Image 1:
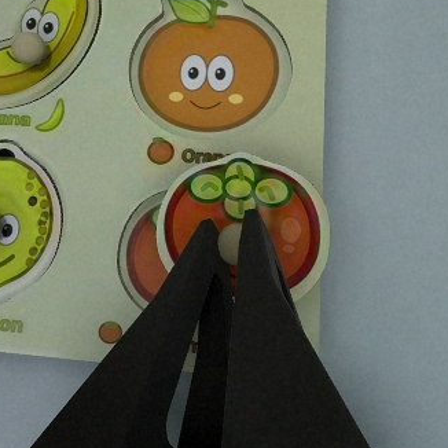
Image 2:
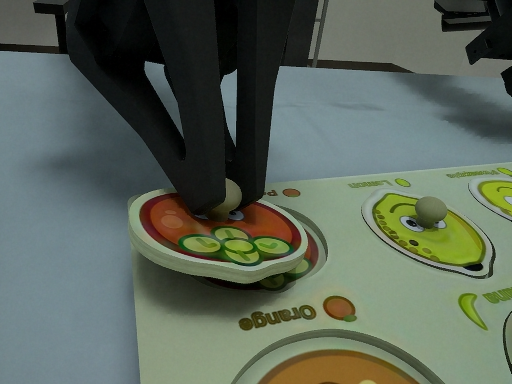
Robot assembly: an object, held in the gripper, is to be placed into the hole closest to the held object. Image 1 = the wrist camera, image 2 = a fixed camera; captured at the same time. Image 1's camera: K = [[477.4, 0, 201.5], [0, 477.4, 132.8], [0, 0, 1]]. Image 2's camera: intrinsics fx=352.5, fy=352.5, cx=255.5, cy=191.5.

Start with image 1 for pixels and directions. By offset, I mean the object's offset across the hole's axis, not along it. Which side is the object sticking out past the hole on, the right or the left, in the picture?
right
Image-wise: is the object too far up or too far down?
Too far up
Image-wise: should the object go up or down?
Down
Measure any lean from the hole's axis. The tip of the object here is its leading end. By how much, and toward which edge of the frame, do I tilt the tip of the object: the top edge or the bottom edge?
6° toward the bottom edge
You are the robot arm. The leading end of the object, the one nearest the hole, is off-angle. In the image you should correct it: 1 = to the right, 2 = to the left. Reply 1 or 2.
2
